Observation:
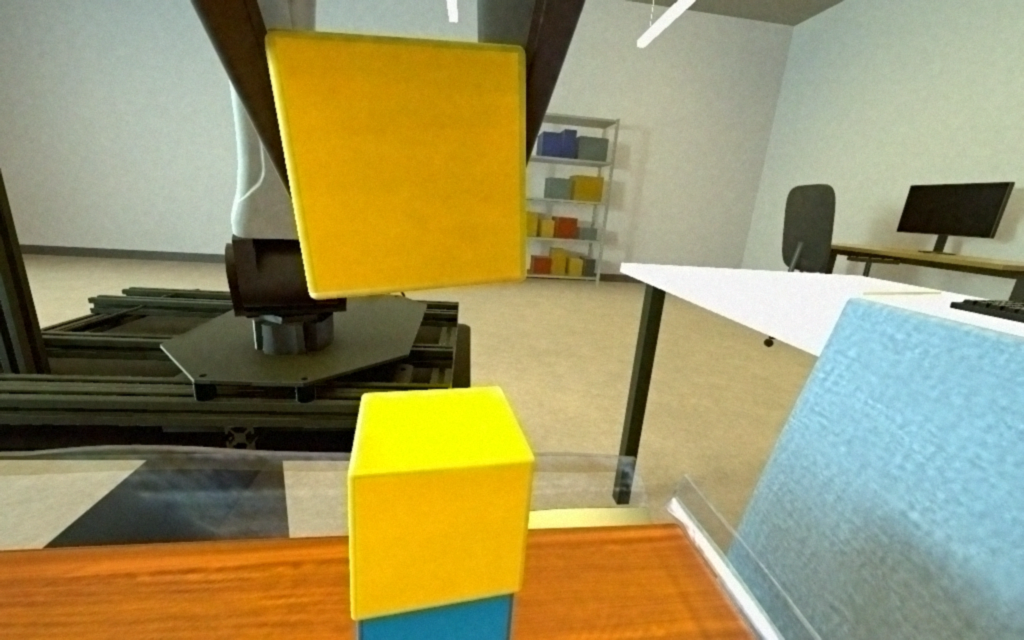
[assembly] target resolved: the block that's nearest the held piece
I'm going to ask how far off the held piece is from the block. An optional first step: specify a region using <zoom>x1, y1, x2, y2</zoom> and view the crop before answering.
<zoom>100, 0, 710, 610</zoom>
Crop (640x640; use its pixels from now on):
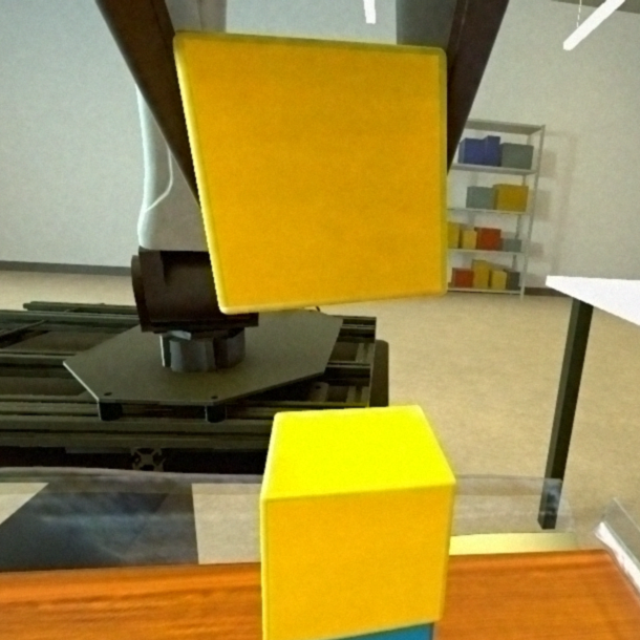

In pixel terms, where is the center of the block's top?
(356, 441)

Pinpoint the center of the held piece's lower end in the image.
(334, 282)

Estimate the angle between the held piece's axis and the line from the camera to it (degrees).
78 degrees

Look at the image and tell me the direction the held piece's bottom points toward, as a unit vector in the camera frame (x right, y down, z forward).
[0.02, 0.94, 0.33]

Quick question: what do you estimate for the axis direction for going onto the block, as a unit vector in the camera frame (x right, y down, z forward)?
[-0.07, 0.96, 0.27]

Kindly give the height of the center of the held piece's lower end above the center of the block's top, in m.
0.0293 m

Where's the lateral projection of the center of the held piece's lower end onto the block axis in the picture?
(360, 281)

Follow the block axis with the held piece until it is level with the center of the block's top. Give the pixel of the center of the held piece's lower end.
(332, 447)

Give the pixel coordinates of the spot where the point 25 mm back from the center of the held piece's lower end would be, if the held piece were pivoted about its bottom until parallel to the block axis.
(335, 109)

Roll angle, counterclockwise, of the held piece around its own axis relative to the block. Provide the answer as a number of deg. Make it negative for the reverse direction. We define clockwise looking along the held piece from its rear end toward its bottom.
2

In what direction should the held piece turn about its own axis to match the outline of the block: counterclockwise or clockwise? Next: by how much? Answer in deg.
clockwise, 2 degrees

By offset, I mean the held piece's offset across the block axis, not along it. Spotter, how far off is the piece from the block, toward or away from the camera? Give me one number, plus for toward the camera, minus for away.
+1.9 mm

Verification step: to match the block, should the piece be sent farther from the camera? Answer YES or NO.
YES

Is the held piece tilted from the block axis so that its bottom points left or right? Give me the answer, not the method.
right

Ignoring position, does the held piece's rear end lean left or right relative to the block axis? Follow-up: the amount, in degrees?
left, 6 degrees

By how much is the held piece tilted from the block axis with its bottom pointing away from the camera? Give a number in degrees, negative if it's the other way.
3

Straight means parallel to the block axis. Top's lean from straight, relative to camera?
3° toward the camera.

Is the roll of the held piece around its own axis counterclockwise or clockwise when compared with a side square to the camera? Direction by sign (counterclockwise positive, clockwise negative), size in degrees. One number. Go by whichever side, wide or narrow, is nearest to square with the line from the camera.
3
